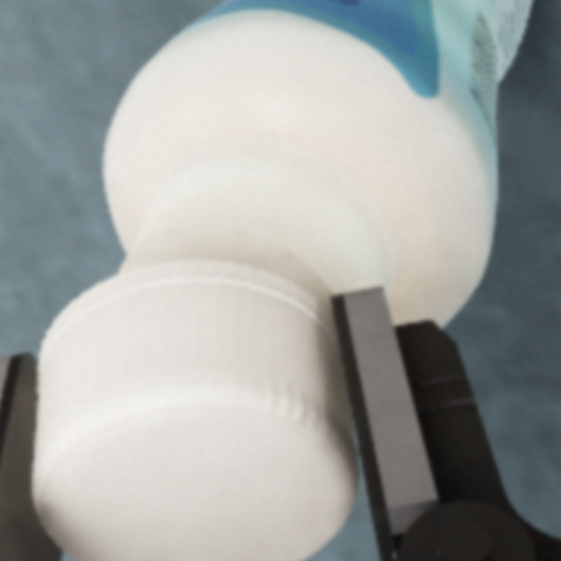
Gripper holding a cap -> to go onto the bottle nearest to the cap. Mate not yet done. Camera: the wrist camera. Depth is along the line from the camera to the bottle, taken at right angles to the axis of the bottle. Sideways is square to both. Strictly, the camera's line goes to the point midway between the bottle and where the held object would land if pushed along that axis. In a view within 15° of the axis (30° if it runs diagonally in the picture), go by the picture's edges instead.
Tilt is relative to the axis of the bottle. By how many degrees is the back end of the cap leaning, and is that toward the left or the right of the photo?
22.1°, toward the right.
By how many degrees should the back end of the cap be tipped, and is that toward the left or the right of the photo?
22.1°, toward the left.
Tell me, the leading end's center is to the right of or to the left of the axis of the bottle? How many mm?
left, 1.7 mm
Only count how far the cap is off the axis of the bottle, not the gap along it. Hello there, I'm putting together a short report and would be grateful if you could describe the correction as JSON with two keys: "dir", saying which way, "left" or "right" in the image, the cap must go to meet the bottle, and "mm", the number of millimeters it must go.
{"dir": "right", "mm": 1.7}
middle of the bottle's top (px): [228, 328]
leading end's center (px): [192, 370]
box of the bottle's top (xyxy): [113, 223, 349, 421]
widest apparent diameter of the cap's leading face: 305 px
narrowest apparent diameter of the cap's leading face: 205 px
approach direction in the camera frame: [0.30, -0.54, 0.78]
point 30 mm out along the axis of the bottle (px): [149, 485]
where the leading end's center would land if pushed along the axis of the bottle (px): [216, 324]
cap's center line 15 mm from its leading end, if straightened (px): [151, 450]
